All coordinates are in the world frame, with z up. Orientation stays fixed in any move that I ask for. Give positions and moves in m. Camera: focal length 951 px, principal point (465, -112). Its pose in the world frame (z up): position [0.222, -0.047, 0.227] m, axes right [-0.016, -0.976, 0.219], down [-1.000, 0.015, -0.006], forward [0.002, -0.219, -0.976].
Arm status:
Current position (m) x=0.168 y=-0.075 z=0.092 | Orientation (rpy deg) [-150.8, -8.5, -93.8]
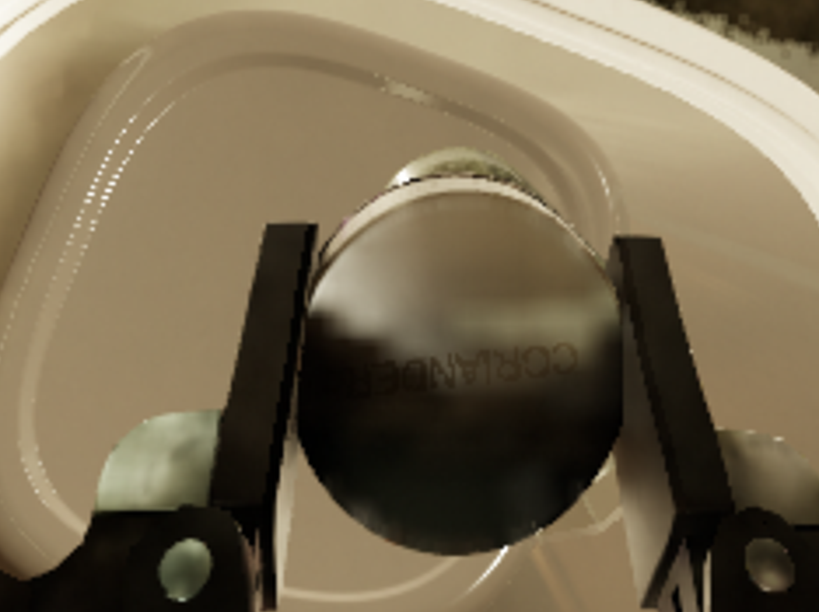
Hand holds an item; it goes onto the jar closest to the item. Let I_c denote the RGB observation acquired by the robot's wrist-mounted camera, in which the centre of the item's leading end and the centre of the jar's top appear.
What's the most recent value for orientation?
[-150.8, -8.5, -93.8]

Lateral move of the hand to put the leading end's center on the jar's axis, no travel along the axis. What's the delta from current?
x=-0.018 y=-0.019 z=0.000
